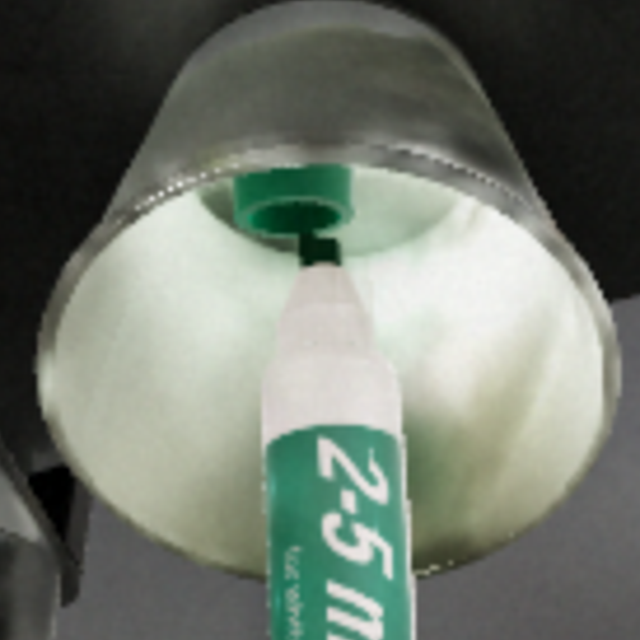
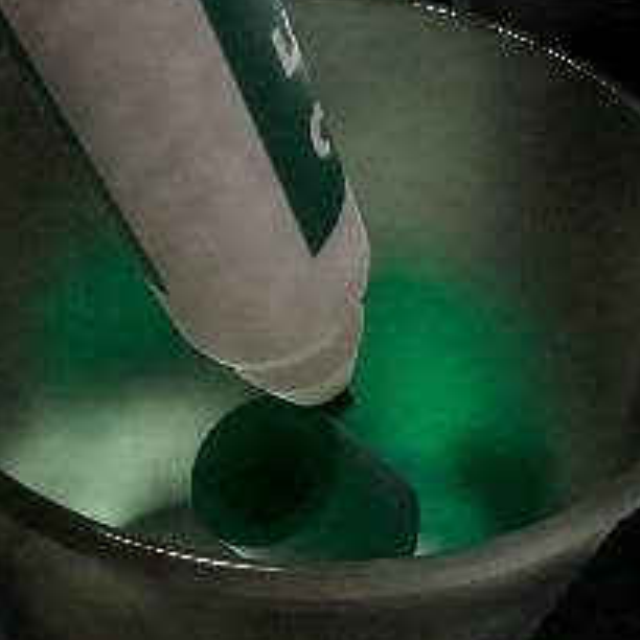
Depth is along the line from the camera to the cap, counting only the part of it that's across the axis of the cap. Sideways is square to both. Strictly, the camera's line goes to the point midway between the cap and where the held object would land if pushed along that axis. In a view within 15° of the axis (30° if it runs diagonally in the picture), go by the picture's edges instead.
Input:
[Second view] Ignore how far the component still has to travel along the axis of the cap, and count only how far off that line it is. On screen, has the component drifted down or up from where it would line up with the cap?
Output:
Up
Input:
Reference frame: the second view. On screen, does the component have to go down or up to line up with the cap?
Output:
Down
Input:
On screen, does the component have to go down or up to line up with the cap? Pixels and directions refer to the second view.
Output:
Down
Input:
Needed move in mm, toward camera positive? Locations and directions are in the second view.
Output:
-5 mm
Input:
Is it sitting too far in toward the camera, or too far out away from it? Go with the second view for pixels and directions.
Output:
Too far in toward the camera
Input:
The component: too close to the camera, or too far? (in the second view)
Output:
Too close
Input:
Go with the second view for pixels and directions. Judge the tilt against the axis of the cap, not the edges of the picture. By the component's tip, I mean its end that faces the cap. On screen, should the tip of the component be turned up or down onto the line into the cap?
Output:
up
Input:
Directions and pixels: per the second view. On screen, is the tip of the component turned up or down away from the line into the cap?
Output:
down
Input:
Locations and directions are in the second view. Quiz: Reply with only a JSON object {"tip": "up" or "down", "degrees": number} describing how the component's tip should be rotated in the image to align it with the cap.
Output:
{"tip": "up", "degrees": 10}
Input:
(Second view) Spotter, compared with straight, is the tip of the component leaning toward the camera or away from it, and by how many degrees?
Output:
Away from the camera, 3°
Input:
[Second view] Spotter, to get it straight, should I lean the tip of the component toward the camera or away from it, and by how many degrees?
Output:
Toward the camera, 3°
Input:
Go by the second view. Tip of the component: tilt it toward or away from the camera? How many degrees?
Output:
Toward, 3°
